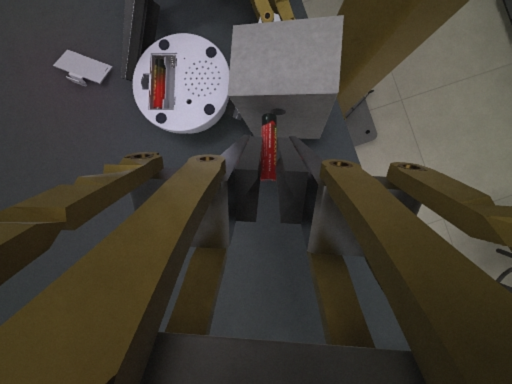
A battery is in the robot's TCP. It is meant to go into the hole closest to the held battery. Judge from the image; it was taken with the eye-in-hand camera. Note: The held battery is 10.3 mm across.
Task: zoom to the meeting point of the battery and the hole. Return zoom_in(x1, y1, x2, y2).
zoom_in(220, 60, 320, 160)
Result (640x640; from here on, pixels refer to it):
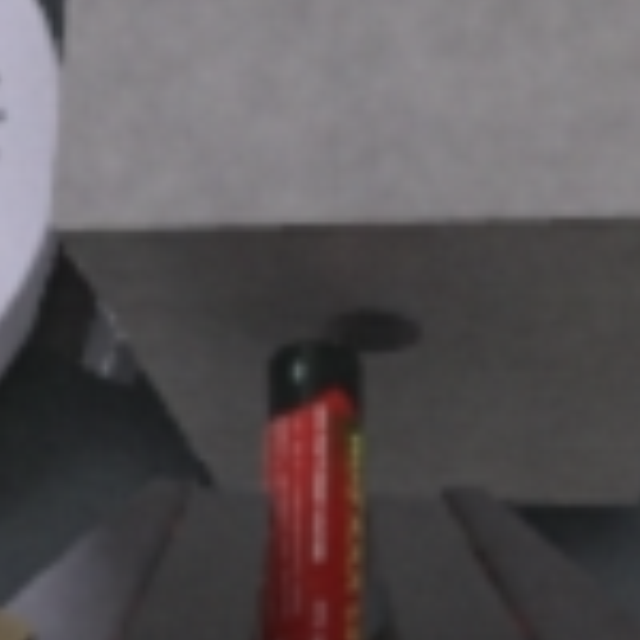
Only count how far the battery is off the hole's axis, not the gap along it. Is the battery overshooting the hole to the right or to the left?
left
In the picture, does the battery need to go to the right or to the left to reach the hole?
It needs to go to the right.
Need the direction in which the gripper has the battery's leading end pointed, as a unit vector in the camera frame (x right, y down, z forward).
[0.02, -0.99, 0.11]
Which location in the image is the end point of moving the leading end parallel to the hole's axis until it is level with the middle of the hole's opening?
(318, 298)
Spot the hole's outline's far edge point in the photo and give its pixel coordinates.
(368, 353)
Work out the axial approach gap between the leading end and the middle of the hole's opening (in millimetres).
5.8
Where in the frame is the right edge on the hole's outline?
(422, 335)
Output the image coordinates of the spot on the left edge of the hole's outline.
(320, 330)
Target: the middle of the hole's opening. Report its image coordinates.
(371, 332)
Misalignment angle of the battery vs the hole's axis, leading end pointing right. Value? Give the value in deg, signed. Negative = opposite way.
-3.4
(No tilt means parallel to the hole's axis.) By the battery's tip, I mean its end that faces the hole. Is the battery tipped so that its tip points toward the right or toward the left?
Its tip points toward the left.
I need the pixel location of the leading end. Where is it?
(314, 353)
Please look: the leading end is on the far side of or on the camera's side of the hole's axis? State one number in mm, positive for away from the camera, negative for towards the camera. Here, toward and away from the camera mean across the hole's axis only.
-7.7
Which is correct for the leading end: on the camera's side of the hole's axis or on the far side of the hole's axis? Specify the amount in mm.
7.7 mm to the camera's side
